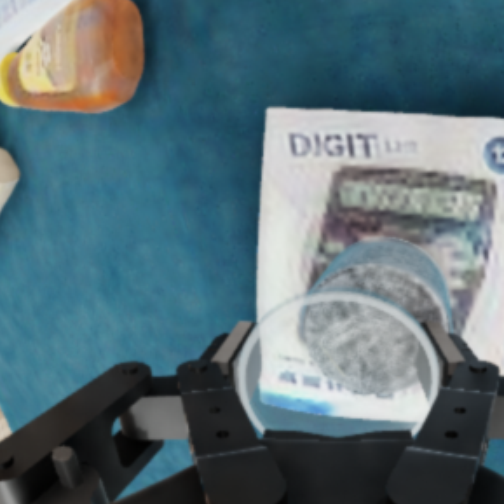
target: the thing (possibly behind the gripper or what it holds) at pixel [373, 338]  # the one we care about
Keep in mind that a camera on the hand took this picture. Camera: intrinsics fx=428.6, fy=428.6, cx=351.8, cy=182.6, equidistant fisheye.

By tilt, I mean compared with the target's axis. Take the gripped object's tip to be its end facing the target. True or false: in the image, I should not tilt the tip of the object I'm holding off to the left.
True
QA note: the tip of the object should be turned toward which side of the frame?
Right
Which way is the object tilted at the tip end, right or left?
Left
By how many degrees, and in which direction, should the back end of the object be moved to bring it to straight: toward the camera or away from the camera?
8°, away from the camera
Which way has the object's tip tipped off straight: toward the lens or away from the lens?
Away from the lens, by 8°.
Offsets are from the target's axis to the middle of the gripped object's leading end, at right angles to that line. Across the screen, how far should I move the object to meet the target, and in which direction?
7 mm to the right
